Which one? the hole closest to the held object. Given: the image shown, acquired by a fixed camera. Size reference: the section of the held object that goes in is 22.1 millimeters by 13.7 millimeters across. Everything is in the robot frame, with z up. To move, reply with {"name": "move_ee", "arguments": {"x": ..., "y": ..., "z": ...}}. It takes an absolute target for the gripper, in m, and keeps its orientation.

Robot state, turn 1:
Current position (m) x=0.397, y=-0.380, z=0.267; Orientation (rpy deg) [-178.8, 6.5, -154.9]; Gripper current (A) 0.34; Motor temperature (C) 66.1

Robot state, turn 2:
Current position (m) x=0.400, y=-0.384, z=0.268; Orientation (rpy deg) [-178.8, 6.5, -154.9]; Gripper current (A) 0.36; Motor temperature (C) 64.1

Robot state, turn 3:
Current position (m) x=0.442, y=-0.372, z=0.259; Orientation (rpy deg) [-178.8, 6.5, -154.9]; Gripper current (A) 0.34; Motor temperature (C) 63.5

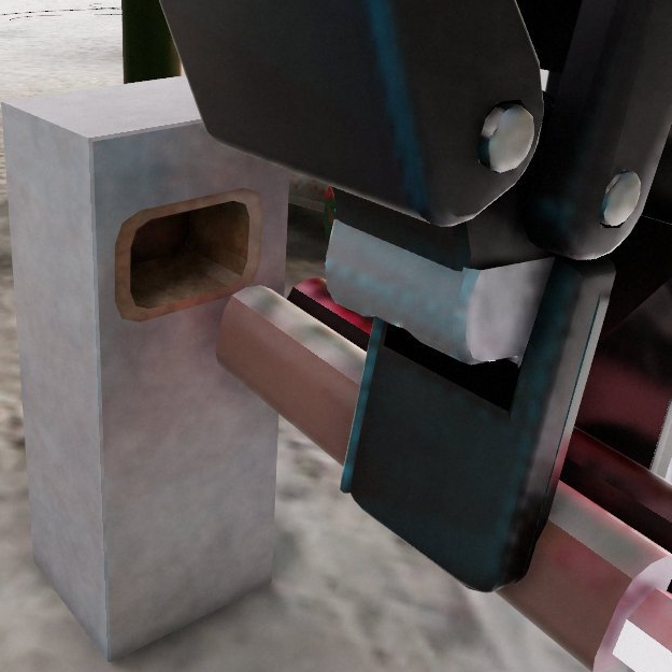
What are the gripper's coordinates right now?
x=0.442, y=-0.372, z=0.259
